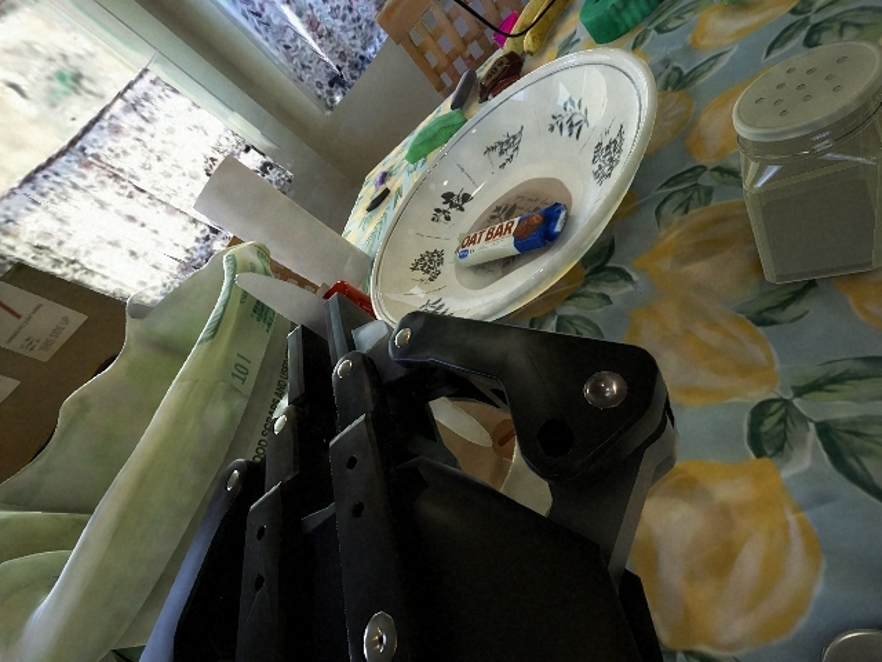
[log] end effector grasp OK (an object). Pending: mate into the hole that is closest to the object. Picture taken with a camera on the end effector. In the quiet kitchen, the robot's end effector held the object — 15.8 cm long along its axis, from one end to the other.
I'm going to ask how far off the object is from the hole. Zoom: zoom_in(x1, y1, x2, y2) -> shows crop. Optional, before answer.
zoom_in(400, 380, 540, 520)
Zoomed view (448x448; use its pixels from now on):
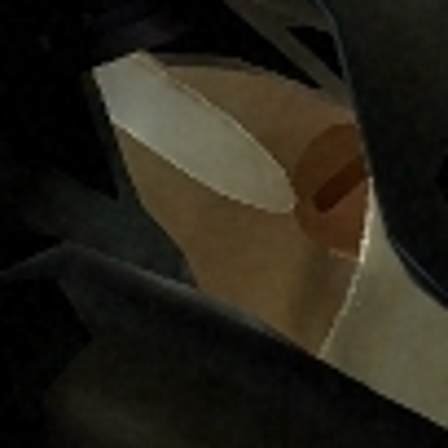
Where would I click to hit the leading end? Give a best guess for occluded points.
(291, 205)
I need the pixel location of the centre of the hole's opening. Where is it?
(341, 184)
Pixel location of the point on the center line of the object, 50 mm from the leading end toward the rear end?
(133, 91)
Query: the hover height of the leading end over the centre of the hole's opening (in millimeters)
4 mm
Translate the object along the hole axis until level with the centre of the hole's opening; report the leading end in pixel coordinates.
(305, 212)
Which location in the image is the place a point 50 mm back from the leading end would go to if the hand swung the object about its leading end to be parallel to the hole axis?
(101, 120)
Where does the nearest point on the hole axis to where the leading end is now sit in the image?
(327, 177)
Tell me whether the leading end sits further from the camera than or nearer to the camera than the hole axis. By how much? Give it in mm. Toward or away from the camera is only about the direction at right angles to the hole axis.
Further, 5 mm
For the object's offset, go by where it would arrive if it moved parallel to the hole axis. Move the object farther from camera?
No
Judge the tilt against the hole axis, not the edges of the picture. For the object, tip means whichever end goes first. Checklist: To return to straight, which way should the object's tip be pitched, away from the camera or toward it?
The tip should be pitched 4° toward the camera.
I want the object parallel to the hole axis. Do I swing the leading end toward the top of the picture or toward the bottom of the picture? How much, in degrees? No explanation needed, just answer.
Up, 7°
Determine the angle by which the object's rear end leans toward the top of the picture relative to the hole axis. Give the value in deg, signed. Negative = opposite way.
7
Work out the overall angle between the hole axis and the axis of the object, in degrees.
8°
